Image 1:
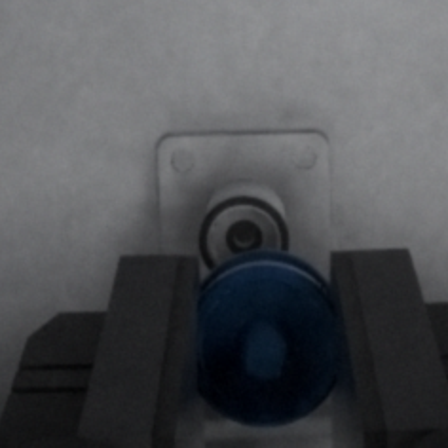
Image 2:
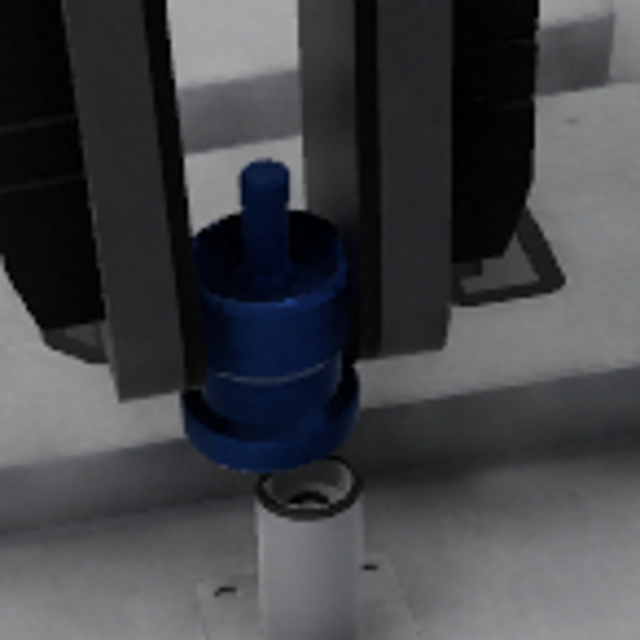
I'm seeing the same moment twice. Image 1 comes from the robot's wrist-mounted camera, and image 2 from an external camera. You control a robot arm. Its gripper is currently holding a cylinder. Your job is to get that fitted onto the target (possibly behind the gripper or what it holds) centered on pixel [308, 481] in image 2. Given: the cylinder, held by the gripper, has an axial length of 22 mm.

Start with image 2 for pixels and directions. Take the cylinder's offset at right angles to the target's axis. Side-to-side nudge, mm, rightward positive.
3 mm
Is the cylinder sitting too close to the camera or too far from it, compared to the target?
Too far
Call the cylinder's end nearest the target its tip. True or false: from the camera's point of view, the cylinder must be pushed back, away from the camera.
False
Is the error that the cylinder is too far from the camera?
Yes
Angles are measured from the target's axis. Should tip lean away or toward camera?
toward
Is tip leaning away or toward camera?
away
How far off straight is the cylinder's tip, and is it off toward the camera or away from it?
4°, away from the camera
